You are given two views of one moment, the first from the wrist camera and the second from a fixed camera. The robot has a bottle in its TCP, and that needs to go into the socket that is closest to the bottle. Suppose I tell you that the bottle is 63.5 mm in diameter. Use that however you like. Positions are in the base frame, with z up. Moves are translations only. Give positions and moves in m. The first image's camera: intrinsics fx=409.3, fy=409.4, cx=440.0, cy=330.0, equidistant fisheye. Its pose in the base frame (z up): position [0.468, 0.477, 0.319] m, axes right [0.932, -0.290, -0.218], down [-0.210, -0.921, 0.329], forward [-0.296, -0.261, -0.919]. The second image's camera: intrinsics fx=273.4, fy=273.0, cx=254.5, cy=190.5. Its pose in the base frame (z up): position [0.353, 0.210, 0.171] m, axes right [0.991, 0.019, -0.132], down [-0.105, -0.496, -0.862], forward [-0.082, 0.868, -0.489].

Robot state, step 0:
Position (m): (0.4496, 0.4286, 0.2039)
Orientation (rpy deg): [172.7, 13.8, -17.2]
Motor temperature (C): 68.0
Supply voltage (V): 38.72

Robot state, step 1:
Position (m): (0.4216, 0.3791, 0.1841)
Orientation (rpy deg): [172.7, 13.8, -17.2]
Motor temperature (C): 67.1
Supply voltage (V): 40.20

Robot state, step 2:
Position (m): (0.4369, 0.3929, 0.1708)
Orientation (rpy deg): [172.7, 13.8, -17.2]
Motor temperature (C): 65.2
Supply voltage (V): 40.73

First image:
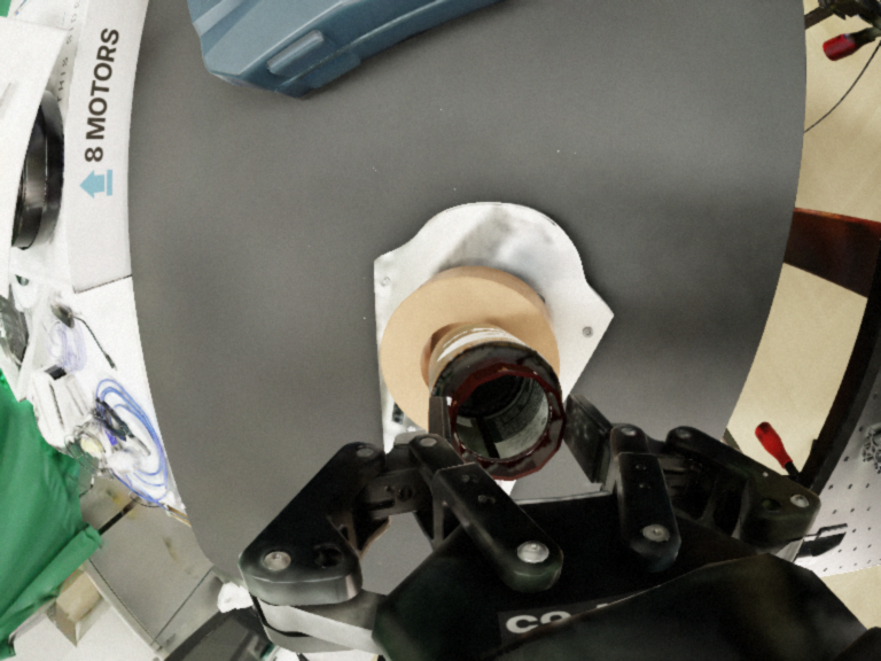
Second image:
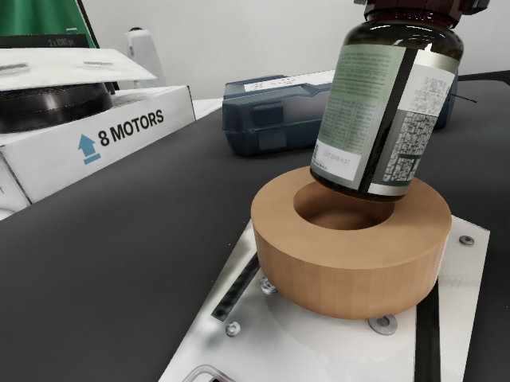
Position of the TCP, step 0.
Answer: (0.4496, 0.4286, 0.2039)

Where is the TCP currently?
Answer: (0.4369, 0.3929, 0.1708)
